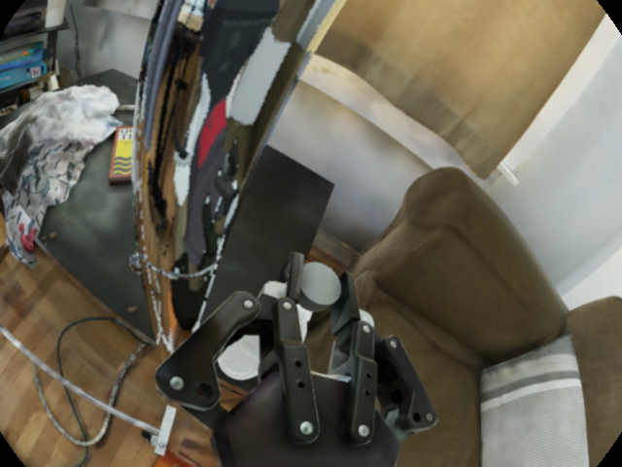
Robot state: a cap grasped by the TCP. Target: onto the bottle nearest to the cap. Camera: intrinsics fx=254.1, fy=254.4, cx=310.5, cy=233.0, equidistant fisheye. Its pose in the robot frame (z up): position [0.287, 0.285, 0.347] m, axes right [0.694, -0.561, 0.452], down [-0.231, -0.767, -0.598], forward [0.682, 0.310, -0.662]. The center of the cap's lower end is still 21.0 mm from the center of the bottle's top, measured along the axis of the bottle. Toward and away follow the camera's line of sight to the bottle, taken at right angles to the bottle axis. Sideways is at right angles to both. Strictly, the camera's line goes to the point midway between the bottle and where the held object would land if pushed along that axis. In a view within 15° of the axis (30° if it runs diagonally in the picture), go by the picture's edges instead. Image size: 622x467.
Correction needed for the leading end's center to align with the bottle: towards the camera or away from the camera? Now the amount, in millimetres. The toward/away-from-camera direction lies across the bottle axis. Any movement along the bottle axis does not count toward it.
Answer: Towards, 2.6 mm

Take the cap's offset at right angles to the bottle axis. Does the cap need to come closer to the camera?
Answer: Yes.

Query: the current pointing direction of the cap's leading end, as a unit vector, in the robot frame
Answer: [0.02, 0.01, -1.00]

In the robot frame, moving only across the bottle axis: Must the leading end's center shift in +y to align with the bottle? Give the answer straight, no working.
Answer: No

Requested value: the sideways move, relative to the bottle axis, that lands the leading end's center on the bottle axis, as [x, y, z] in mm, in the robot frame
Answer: [-2.2, -2.0, 0.0]

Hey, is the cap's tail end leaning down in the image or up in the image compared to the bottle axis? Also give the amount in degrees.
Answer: 0°
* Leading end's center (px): (311, 290)
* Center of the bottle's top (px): (297, 307)
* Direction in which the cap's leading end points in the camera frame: [-0.44, 0.59, 0.68]
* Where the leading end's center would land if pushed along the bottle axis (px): (298, 303)
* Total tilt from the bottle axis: 1°
